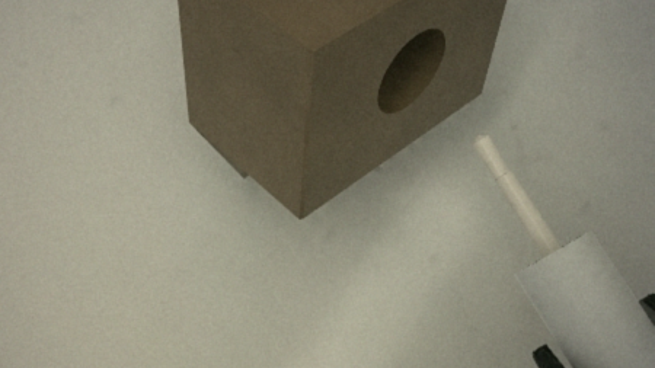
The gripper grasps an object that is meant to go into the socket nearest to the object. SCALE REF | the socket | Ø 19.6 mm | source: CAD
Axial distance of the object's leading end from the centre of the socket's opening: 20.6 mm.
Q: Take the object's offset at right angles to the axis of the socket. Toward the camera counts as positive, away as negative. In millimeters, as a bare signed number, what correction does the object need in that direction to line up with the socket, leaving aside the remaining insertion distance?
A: -4.0

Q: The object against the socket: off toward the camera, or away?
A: toward the camera

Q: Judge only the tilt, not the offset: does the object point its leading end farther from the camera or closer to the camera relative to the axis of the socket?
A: closer

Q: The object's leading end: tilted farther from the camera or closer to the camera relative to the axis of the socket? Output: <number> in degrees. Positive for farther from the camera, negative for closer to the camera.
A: -10.7

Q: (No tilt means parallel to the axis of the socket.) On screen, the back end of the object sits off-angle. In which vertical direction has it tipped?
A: Down

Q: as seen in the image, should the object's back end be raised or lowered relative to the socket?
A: it should be raised.

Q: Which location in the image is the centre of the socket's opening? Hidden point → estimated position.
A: (412, 72)

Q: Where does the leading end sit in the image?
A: (477, 136)

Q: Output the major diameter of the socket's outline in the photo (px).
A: 100

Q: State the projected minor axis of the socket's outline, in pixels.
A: 43

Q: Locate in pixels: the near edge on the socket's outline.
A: (393, 58)

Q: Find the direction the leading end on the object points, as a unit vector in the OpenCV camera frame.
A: [-0.49, -0.85, 0.22]

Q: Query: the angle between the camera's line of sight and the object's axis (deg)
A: 81.5

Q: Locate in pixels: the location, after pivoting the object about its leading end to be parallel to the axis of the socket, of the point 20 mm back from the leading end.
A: (566, 200)

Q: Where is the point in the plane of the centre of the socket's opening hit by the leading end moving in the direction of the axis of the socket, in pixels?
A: (396, 79)

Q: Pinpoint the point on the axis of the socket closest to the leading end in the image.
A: (493, 128)
